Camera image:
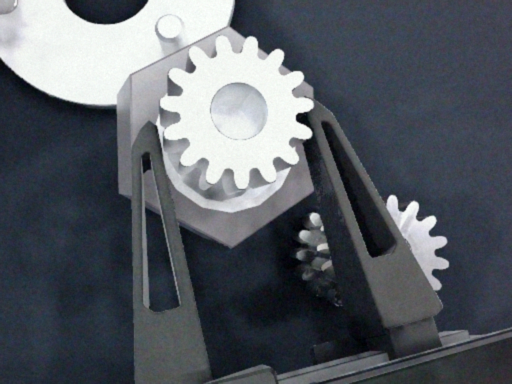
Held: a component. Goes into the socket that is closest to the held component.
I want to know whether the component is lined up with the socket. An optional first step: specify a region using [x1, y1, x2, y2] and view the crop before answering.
[80, 40, 330, 290]
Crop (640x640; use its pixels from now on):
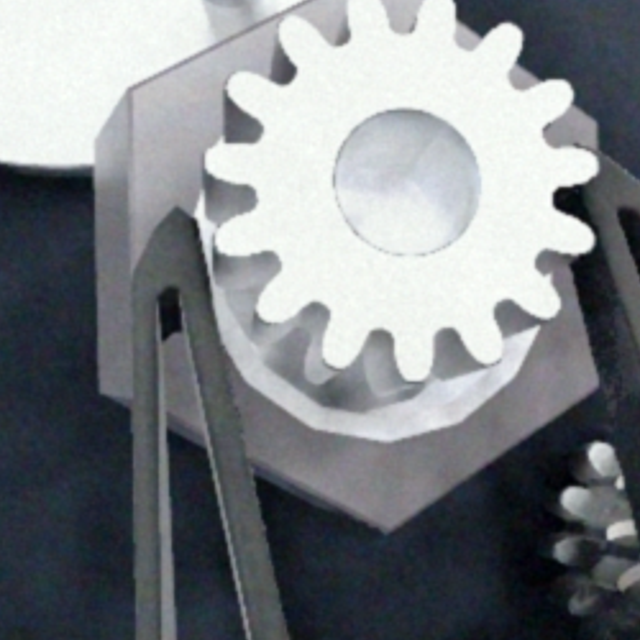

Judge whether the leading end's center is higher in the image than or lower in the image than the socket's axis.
higher

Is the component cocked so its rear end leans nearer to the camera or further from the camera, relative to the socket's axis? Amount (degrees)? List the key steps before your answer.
Leading end at (376, 227)
20 mm back along its center line: (400, 193)
If it were straight, that would be at (436, 208)
The difference has a component of 29.3 px nearer to the camera
At about 8.49 px/mm, that's 29.3 / 8.49 = 3.5 mm
Its rear end leans asin(3.5 / 20) = 10° that way, so its leading end points further from the camera
Answer: 10° nearer

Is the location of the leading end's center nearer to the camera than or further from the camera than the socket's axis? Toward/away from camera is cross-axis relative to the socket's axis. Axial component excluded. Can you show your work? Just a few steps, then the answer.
Leading end at (376, 227), socket at (384, 249)
Gap along the axis ≈ 14.2 mm
Pushed straight in, it lands at (341, 238)
Its miss has a component of 38.5 px nearer to the camera
Scale that way ≈ 6.88 px/mm
Offset = 38.5 / 6.88 = 5.6 mm
Answer: nearer

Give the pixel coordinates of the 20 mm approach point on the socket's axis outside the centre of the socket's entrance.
(440, 235)

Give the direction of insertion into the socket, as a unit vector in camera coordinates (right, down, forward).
[-0.39, -0.02, 0.92]

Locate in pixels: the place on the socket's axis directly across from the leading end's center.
(422, 239)

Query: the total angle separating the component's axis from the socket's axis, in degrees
12
